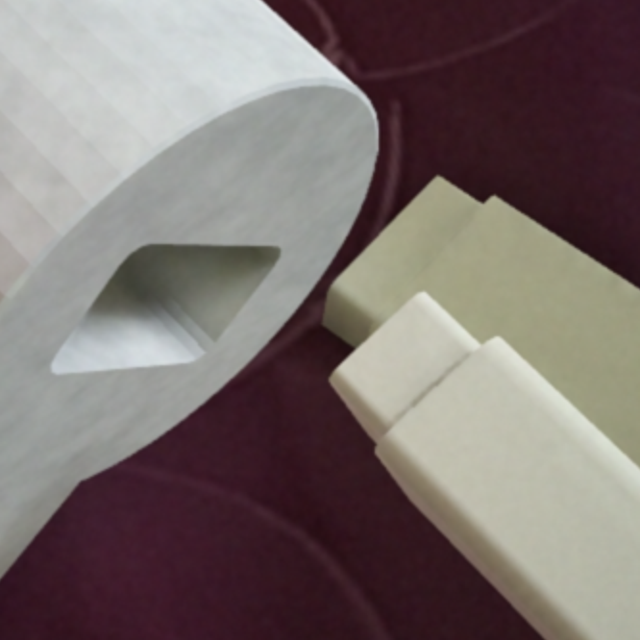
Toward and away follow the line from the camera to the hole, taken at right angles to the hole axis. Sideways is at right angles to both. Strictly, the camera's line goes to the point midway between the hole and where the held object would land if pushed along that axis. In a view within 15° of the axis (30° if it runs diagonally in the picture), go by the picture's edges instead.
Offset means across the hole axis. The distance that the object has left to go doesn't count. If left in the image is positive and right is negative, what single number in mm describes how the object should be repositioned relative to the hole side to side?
+16.0 mm

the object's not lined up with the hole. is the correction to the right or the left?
to the left
